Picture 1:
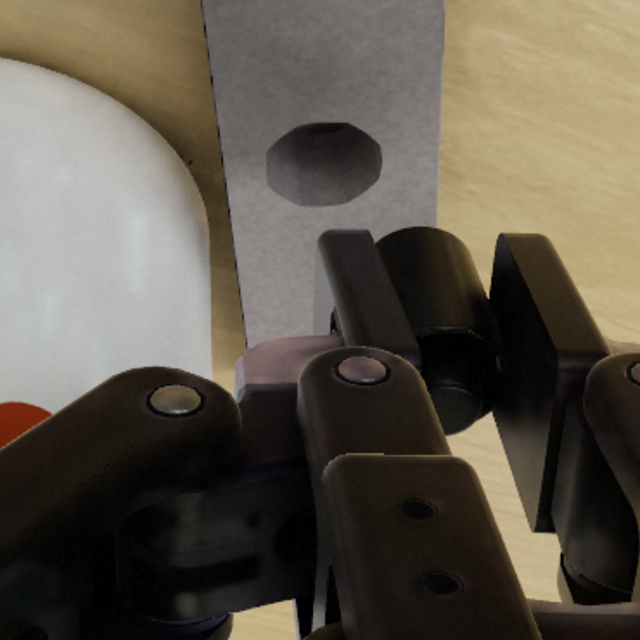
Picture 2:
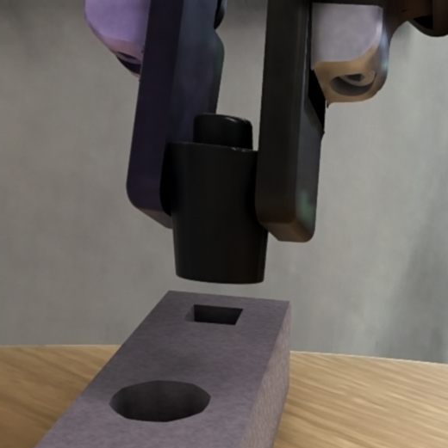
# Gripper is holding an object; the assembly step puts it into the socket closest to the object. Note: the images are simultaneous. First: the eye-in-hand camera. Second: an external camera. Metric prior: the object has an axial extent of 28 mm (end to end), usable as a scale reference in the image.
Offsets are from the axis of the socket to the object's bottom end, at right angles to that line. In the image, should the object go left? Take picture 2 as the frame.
Yes
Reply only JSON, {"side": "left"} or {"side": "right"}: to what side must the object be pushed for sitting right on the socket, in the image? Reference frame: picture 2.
{"side": "left"}
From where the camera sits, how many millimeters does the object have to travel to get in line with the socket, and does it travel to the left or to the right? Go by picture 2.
11.4 mm, to the left
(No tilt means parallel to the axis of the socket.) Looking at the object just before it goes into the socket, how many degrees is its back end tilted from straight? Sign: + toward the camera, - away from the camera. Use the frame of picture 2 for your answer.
-11°
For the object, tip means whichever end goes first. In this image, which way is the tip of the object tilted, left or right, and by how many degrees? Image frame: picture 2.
Left, 2 degrees
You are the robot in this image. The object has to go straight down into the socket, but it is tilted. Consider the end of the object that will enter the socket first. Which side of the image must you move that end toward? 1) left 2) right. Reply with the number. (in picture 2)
2
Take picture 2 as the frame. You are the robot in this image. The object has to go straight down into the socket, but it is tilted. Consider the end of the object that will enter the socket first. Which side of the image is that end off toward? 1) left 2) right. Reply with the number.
1
